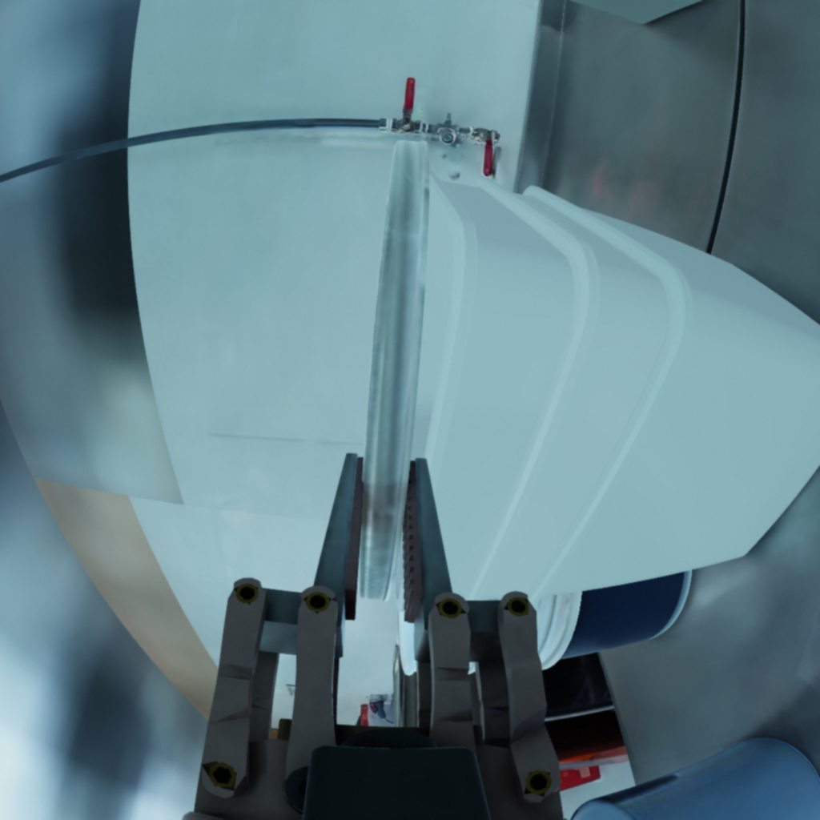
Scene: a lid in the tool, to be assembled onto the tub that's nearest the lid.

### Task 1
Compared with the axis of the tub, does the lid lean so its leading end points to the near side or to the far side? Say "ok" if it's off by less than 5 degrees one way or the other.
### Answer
ok
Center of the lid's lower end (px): [399, 370]
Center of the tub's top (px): [409, 369]
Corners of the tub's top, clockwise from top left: [421, 166], [465, 238], [395, 622], [395, 404]
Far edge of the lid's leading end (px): [392, 369]
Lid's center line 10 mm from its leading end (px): [383, 369]
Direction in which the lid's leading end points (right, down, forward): [0.99, 0.08, 0.08]
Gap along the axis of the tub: 6.9 mm
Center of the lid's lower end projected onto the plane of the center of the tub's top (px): [409, 371]
